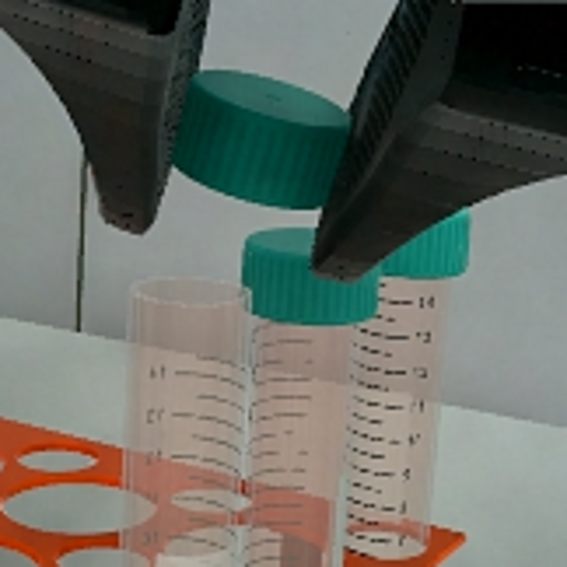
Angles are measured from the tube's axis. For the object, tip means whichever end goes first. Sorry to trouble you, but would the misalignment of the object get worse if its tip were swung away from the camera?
Yes
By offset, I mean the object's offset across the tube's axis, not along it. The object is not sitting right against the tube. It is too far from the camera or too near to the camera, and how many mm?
Too near to the camera, by 11.9 mm.
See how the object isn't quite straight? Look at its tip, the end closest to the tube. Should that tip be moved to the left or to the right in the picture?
Right
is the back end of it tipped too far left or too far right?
right
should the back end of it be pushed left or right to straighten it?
left
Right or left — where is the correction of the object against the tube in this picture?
Left
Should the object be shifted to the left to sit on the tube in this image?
Yes
